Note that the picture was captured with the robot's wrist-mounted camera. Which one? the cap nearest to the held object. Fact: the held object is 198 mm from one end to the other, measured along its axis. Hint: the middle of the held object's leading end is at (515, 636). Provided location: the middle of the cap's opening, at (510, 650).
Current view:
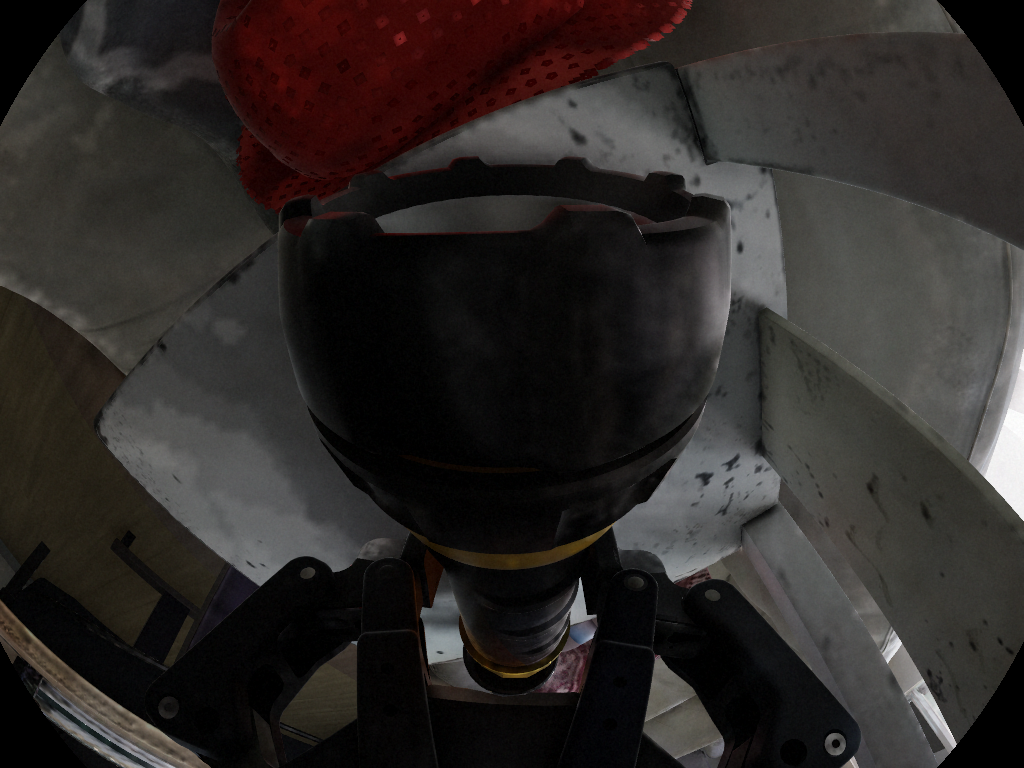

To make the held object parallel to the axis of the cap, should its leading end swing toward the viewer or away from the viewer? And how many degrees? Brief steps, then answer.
Leading end at (515, 636)
50 mm back along its center line: (513, 603)
If it were straight, that would be at (513, 597)
The difference has a component of 5.8 px toward the viewer
At about 2.18 px/mm, that's 5.8 / 2.18 = 2.7 mm
Its tail end leans asin(2.7 / 50) = 3° that way, so its leading end points away from the viewer
=> 3° toward
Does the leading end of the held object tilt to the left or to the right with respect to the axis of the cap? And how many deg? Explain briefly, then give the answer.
Leading end at (515, 636)
50 mm back along its center line: (513, 603)
If it were straight, that would be at (513, 597)
The difference has a component of 0.6 px to the left
At about 2.51 px/mm, that's 0.6 / 2.51 = 0.2 mm
Its tail end leans asin(0.2 / 50) = 0° that way
=> 0°
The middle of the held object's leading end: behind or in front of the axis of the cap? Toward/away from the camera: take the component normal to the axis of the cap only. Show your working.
Leading end at (515, 636), cap at (510, 650)
Gap along the axis ≈ 19.0 mm
Pushed straight in, it lands at (515, 647)
Its miss has a component of 3.2 px away from the viewer
Scale that way ≈ 1.64 px/mm
Offset = 3.2 / 1.64 = 2.0 mm
=> behind
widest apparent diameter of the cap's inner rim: 87 px
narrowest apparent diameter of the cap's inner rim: 77 px
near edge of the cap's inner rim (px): (512, 690)
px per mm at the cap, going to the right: 1.9
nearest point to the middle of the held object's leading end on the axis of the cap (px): (510, 640)
